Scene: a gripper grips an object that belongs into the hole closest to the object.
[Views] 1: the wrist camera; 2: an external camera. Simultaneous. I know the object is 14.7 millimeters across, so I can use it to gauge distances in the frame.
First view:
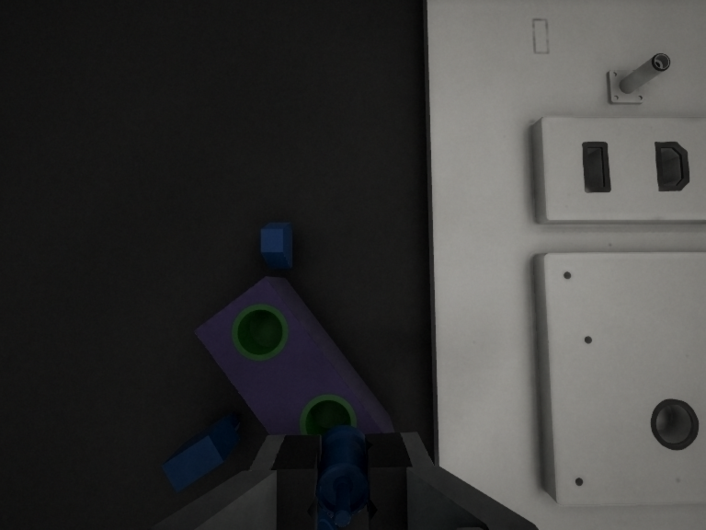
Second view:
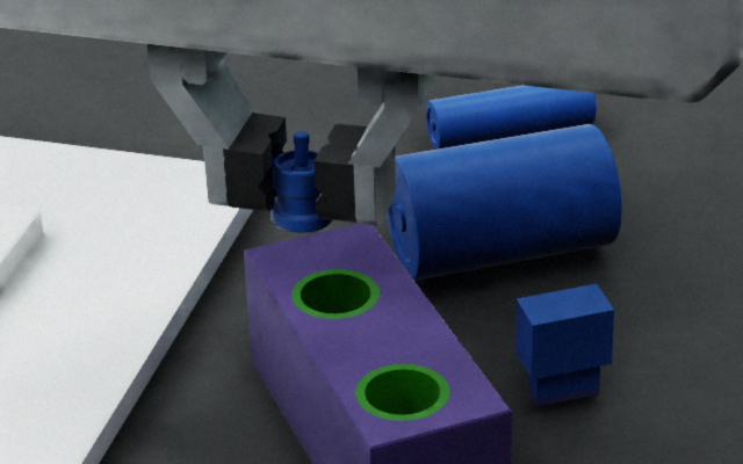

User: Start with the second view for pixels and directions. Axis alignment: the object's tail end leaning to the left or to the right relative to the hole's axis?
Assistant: right
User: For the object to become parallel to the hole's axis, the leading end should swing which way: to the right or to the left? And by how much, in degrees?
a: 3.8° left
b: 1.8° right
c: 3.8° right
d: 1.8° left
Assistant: b
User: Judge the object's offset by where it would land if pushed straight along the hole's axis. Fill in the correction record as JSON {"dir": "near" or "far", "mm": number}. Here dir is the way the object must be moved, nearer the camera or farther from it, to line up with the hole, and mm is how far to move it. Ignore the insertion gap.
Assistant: {"dir": "far", "mm": 1.9}
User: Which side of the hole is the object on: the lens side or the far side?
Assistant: the lens side
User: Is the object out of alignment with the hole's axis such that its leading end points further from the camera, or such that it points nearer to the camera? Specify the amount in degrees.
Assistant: nearer, 5.3°
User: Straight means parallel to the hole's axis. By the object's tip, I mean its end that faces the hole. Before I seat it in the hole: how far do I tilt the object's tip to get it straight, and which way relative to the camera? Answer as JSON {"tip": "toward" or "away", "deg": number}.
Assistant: {"tip": "away", "deg": 5.3}
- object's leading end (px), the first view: (343, 448)
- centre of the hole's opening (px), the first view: (328, 423)
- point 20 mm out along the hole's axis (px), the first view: (323, 456)
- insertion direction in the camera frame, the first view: [-0.02, 0.06, 1.00]
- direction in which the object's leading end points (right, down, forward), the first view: [-0.02, -0.03, 1.00]
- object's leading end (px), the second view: (302, 219)
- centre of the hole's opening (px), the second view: (335, 293)
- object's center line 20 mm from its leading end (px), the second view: (301, 142)
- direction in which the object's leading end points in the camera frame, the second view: [0.00, 0.89, 0.46]
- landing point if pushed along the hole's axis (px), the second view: (306, 299)
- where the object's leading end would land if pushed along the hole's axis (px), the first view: (344, 412)
